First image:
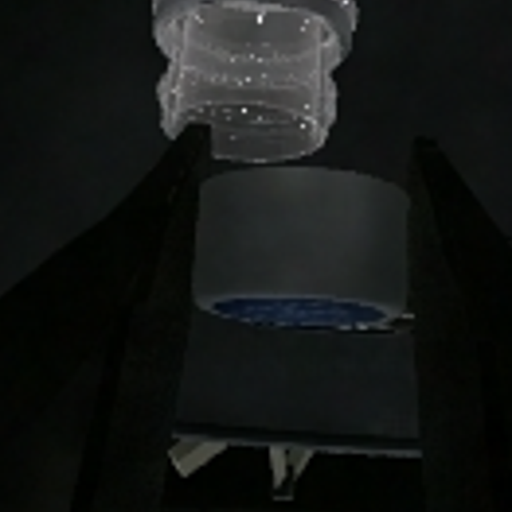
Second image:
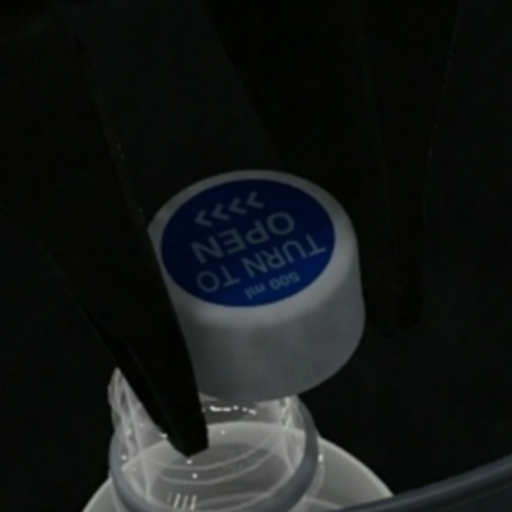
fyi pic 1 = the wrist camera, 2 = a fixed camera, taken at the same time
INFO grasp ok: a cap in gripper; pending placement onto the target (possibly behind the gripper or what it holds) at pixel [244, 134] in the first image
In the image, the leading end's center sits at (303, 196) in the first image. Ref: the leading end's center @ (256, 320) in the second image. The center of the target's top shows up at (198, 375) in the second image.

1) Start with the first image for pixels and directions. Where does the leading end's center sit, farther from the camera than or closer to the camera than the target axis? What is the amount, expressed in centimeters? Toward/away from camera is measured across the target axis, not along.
0.3 cm farther
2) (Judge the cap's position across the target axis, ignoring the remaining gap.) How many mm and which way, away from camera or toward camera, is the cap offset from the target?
3 mm away from the camera.
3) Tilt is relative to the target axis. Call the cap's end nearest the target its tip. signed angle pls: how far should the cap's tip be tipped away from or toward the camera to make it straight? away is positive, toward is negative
+4°
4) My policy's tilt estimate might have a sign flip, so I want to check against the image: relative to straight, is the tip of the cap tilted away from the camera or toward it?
The tip is tilted toward the camera.
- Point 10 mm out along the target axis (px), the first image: (239, 198)
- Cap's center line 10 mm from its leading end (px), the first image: (300, 265)
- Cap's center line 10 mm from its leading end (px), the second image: (251, 273)
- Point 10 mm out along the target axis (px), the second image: (189, 327)
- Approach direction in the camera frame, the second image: [0.11, 0.66, 0.74]
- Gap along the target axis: 0.8 cm
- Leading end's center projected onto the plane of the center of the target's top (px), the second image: (263, 359)
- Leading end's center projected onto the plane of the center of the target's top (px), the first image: (305, 144)
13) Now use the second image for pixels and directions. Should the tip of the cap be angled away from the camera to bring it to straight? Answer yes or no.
no
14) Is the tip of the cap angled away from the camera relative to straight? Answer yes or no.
yes
